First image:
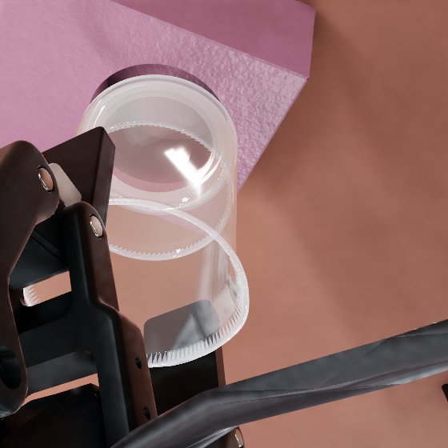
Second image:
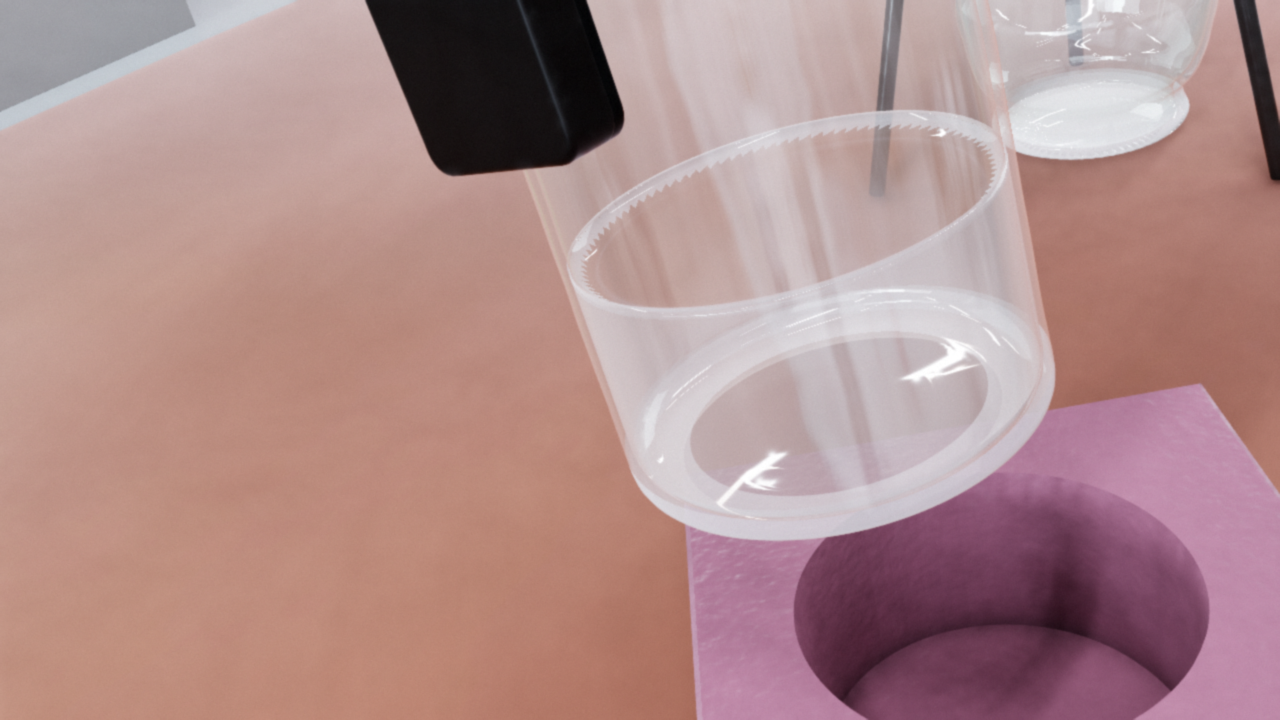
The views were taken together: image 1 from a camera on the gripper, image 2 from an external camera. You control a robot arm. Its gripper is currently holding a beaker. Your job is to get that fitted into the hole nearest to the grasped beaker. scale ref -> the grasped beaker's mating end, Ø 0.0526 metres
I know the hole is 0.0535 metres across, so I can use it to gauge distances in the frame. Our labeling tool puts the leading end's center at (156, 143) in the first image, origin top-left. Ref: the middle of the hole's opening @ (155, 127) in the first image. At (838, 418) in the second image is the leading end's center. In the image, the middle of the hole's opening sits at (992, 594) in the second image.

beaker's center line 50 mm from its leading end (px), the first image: (139, 238)
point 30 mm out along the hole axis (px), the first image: (139, 174)
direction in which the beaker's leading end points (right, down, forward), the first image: [0.22, -0.62, 0.75]
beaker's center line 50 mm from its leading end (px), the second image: (732, 28)
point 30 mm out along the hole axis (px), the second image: (974, 411)
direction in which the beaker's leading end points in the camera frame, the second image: [0.29, 0.86, 0.43]
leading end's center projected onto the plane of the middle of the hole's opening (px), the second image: (869, 610)
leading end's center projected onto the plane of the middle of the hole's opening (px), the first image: (173, 93)
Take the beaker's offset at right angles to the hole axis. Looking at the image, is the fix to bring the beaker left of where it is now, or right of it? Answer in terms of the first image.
The fix is to bring it left.
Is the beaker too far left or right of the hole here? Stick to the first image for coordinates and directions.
right
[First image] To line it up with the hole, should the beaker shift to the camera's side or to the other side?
the other side
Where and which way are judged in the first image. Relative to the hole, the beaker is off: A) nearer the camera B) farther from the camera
A
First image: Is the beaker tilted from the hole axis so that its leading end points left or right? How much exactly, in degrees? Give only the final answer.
left, 5°
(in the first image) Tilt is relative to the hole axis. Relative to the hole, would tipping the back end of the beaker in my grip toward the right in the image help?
No
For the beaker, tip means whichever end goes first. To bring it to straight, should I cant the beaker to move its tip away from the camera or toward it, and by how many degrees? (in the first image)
Tip toward the camera, 5°
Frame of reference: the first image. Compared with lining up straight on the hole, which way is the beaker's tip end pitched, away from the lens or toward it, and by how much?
Away from the lens, 5°
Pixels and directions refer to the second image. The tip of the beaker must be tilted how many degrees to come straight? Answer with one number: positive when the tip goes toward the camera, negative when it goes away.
-4°
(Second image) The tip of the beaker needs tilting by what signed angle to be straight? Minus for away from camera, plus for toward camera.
-4°
